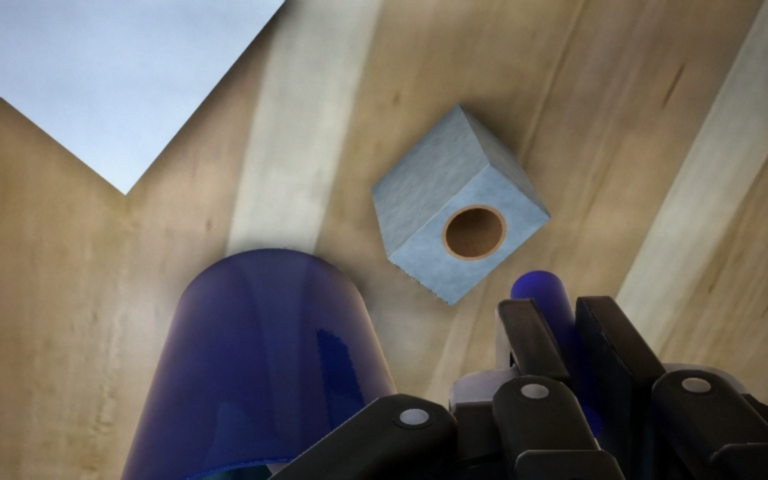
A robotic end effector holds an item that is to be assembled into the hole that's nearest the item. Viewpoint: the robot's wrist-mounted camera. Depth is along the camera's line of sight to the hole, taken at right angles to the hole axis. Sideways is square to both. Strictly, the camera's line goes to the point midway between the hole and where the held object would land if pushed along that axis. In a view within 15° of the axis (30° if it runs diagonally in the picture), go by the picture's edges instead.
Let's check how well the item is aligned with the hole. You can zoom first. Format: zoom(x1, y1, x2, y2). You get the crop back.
zoom(380, 160, 590, 370)
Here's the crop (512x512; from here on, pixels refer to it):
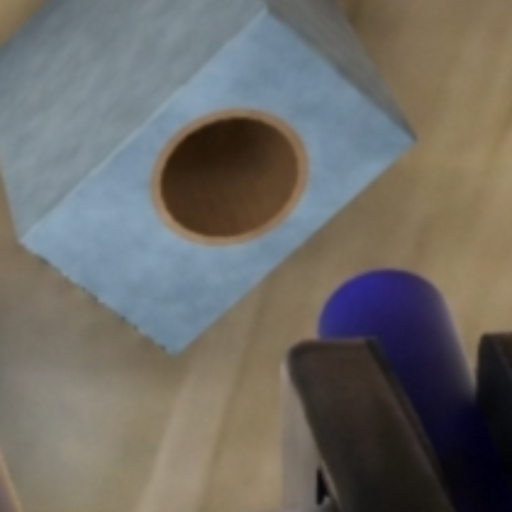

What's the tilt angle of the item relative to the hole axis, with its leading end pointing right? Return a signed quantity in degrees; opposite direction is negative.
5

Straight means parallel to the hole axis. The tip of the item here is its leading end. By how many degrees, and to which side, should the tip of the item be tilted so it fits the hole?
5° to the left

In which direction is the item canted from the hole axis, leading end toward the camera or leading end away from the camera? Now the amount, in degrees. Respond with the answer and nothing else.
Away, 9 deg

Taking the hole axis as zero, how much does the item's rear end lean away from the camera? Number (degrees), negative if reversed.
-9

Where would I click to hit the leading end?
(383, 324)

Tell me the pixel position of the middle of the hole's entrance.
(229, 178)

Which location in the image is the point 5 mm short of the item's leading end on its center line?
(391, 352)

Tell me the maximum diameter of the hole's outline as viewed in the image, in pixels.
141 px

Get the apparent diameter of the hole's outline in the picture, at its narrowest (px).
115 px

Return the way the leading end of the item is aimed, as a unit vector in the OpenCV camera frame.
[0.02, -0.44, 0.90]

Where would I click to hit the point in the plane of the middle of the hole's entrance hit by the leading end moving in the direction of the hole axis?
(299, 151)
